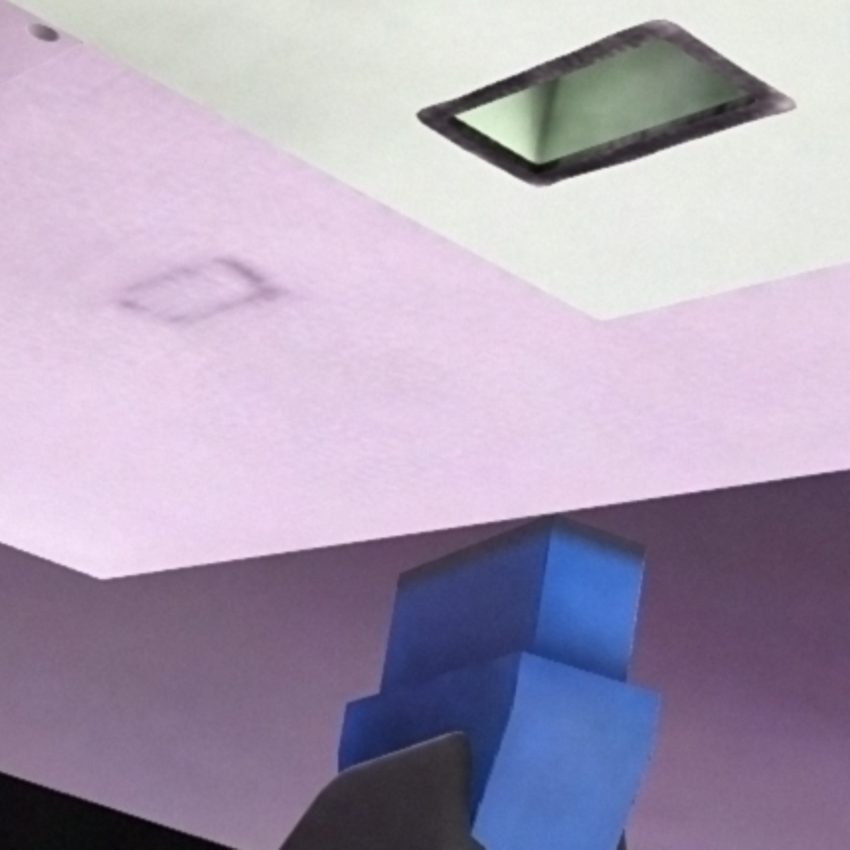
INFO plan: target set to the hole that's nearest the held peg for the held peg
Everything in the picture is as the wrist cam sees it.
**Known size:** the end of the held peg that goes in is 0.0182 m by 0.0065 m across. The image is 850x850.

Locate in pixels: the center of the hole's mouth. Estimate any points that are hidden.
(594, 111)

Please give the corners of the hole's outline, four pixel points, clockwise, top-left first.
(440, 120), (663, 36), (761, 102), (535, 175)

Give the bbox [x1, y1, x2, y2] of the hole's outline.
[440, 36, 761, 175]

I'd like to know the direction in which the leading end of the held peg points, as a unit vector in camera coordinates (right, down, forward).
[0.16, -0.96, 0.22]

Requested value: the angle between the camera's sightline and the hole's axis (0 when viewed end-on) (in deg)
63°

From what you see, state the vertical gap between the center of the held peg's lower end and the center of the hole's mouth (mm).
30 mm

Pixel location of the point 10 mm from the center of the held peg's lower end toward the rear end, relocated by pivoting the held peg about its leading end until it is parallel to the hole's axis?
(485, 720)

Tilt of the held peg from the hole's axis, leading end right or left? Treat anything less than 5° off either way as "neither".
neither

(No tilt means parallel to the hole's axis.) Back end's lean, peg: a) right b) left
a

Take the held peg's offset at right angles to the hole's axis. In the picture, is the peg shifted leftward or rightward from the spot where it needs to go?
It's shifted rightward.

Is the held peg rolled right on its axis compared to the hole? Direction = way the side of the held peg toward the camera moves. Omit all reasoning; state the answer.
No

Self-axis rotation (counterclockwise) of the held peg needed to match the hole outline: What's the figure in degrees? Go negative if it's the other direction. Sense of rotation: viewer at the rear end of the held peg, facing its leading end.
-11

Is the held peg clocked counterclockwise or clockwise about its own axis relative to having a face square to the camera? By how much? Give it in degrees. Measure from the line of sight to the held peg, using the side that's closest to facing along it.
Clockwise, 29°

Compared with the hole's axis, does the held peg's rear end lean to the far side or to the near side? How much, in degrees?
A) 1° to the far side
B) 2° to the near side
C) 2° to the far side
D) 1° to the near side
B

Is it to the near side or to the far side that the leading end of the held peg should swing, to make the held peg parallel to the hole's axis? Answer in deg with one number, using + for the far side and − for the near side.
-2
